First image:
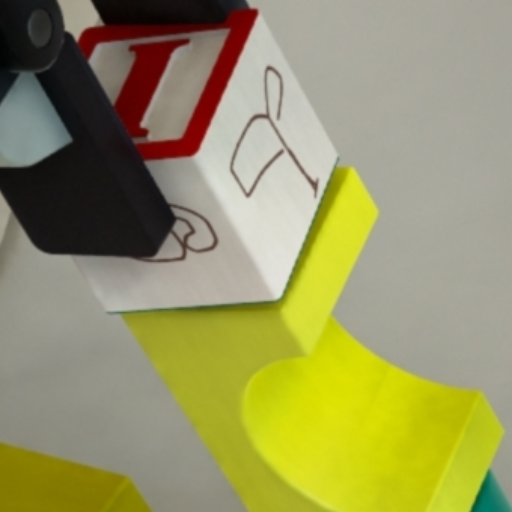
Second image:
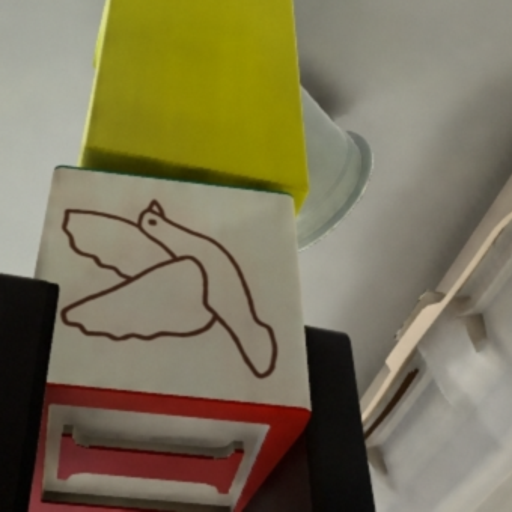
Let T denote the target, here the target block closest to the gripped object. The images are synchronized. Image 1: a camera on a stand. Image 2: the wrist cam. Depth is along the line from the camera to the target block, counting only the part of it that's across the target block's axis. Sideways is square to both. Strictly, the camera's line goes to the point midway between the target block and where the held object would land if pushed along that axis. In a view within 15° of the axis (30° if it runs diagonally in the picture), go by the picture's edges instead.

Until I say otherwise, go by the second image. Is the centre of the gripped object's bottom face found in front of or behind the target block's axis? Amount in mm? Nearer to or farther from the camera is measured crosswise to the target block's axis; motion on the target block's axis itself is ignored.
0 mm
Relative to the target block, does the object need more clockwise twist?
Yes.
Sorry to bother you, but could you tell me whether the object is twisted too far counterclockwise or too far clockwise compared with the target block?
Counterclockwise
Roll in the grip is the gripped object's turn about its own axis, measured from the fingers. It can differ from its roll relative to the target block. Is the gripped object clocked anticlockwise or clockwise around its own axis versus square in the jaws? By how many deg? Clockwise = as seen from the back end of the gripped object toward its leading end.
anticlockwise, 7 deg
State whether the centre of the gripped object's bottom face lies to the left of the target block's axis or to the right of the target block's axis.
left
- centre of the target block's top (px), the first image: (235, 237)
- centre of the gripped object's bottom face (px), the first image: (223, 234)
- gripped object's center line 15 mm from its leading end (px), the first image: (180, 162)
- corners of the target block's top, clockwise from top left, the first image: (191, 167), (355, 164), (281, 311), (113, 310)
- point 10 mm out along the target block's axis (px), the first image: (206, 190)
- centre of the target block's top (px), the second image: (173, 242)
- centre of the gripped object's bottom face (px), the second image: (160, 254)
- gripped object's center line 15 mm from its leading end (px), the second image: (154, 350)
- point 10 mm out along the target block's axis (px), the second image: (170, 302)
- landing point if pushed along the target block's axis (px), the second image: (161, 240)
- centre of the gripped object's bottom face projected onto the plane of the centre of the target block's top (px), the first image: (230, 246)
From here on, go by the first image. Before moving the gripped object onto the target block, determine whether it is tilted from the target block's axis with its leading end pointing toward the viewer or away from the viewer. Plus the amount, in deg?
0 deg
